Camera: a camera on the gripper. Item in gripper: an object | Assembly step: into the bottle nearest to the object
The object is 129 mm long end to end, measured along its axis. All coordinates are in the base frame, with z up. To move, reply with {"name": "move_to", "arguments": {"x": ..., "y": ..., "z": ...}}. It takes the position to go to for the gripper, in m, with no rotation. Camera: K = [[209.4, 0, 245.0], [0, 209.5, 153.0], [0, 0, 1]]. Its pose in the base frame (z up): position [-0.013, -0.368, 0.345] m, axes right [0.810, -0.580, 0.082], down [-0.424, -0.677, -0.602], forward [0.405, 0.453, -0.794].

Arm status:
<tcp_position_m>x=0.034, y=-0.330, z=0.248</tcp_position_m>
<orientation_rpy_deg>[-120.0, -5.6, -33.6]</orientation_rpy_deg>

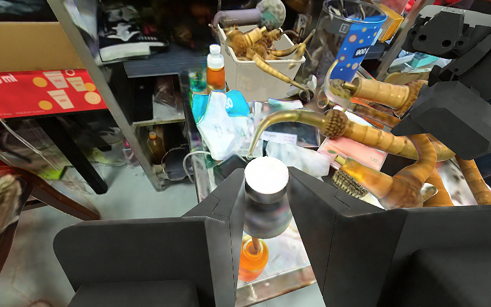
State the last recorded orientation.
[-120.0, -5.6, -33.6]
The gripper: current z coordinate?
0.248
